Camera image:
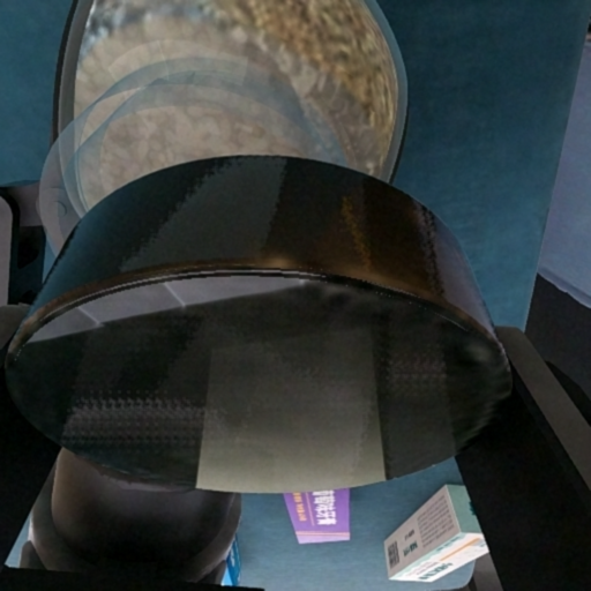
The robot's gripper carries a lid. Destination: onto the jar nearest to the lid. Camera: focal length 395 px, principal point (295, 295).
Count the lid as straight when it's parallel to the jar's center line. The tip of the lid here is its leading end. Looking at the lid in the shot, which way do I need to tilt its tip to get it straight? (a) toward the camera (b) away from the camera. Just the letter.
b
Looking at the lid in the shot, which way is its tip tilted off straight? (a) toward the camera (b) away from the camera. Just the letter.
a
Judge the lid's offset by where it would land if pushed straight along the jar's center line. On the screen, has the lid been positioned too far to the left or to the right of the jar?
It has been positioned too far to the right.
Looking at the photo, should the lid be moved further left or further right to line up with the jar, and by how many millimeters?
Further left, 13.6 mm
